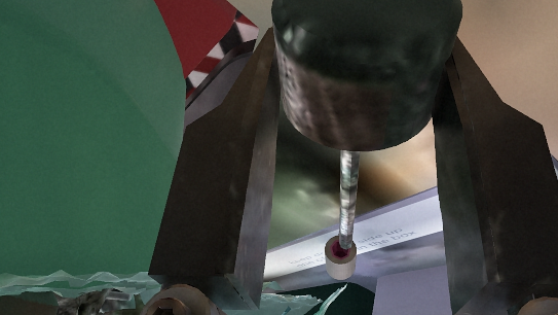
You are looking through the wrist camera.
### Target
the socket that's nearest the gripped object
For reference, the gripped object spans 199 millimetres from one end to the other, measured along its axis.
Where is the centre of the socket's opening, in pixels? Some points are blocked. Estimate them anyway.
(340, 249)
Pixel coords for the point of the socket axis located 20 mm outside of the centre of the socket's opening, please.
(340, 231)
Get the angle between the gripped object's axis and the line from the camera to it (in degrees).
26 deg
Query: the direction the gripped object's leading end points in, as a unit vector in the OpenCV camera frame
[0.04, 0.56, 0.83]
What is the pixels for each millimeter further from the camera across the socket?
1.8
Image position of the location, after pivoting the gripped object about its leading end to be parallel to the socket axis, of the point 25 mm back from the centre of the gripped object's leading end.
(346, 219)
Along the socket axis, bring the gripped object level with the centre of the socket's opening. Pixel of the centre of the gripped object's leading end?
(345, 252)
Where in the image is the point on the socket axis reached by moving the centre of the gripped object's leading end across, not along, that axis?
(340, 240)
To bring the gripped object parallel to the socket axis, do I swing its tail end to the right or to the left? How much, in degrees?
Left, 1 deg
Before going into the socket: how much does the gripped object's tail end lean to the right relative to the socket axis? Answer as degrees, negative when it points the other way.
1
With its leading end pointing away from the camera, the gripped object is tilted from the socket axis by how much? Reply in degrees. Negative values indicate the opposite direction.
-1
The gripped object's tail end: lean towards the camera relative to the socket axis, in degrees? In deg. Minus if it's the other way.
-1
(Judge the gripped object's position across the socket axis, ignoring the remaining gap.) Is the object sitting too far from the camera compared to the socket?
No
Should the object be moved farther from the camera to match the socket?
Yes
